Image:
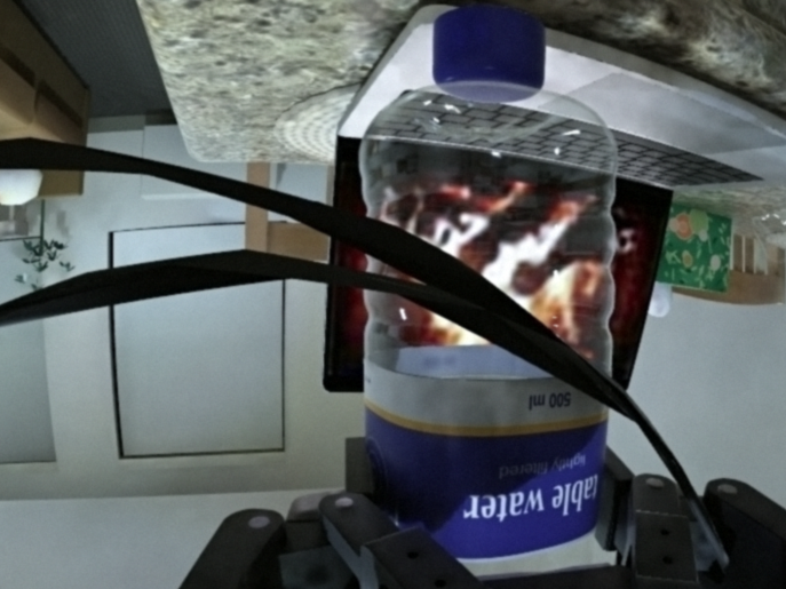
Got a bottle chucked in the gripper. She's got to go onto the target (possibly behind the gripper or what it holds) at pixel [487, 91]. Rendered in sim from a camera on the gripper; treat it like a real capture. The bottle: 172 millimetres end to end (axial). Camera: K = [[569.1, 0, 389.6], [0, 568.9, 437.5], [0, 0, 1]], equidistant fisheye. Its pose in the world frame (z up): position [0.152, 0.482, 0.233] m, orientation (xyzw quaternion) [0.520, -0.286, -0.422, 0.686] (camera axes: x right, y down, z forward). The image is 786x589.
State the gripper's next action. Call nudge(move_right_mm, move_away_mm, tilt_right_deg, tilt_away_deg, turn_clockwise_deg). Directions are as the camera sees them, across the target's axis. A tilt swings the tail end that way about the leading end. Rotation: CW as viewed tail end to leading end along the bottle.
nudge(0.8, 8.6, -3, 1, 0)
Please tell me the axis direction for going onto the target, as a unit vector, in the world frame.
[0.00, 0.00, -1.00]
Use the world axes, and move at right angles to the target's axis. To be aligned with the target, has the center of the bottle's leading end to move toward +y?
no
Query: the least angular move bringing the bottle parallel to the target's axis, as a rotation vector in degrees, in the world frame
[-2, -3, 0]
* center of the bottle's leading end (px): (484, 109)
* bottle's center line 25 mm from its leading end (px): (486, 201)
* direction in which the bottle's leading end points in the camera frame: [-0.01, -0.96, -0.28]
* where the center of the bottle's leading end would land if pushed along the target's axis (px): (485, 81)
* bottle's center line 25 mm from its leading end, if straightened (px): (480, 201)
